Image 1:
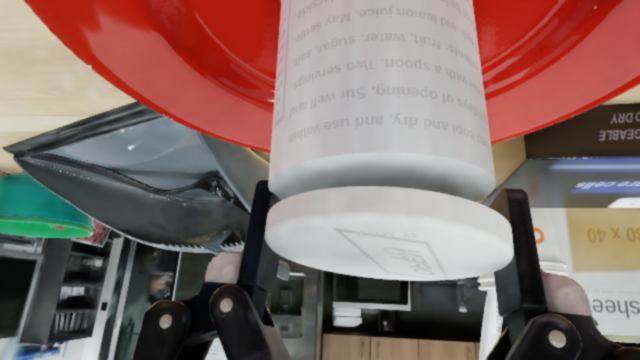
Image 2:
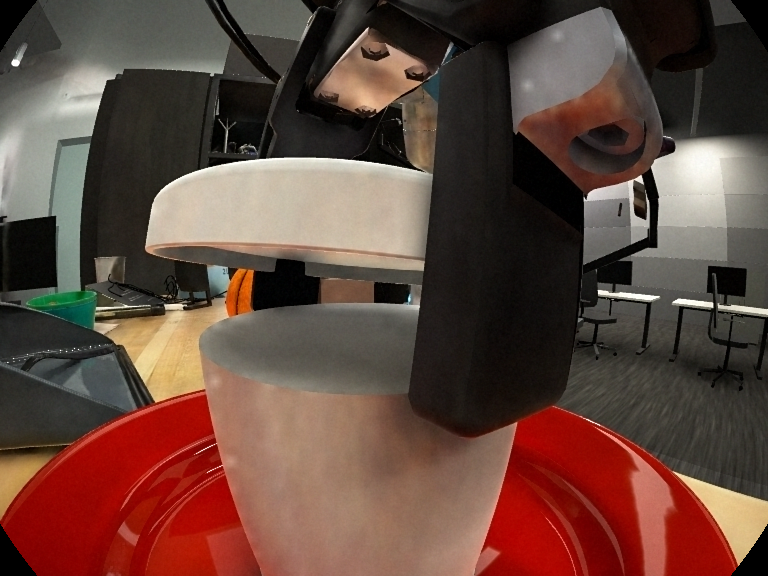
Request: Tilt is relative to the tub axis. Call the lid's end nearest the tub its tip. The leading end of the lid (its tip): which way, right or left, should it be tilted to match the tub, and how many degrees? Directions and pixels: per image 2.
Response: Right, 4.6°
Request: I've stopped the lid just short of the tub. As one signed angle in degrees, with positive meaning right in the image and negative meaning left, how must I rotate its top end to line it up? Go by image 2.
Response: -4.6°
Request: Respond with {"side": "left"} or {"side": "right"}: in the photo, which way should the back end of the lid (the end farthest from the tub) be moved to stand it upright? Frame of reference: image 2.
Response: {"side": "left"}
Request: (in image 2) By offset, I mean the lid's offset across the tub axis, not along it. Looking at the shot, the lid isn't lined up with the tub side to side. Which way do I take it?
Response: Right
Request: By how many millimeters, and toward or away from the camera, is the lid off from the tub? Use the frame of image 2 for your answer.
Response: 4.3 mm toward the camera.
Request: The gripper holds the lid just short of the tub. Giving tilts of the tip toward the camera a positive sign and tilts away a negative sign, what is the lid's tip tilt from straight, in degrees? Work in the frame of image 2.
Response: +6.4°
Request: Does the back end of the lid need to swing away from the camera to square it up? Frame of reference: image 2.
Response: No
